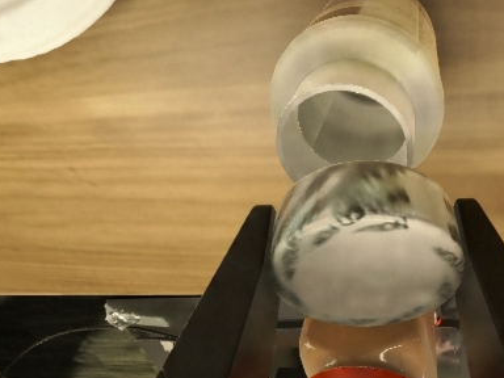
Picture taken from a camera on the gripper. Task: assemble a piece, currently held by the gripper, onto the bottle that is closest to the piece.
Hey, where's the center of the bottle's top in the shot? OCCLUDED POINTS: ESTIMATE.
(343,151)
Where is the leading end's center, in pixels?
(364,220)
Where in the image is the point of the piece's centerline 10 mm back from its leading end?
(366,256)
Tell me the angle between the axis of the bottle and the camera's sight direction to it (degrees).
31
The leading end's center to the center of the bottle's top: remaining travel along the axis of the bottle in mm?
7.2 mm
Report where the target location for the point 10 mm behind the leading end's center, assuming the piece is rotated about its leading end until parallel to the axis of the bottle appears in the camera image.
(359,250)
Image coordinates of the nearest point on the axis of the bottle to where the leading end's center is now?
(338,168)
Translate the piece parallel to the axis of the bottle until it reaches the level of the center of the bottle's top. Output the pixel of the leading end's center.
(367,201)
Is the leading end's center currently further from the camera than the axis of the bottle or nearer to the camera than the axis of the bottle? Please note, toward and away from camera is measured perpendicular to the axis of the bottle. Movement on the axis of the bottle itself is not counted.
Further
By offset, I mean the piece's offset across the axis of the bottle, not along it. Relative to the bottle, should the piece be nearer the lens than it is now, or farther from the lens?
Nearer
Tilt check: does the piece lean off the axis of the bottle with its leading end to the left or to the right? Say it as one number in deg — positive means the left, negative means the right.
10
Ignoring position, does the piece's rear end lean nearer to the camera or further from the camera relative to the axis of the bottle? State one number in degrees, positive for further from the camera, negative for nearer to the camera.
9
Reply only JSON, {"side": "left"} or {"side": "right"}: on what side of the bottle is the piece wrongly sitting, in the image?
{"side": "right"}
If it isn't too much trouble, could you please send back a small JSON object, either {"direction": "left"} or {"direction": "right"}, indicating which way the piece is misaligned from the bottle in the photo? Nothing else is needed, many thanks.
{"direction": "right"}
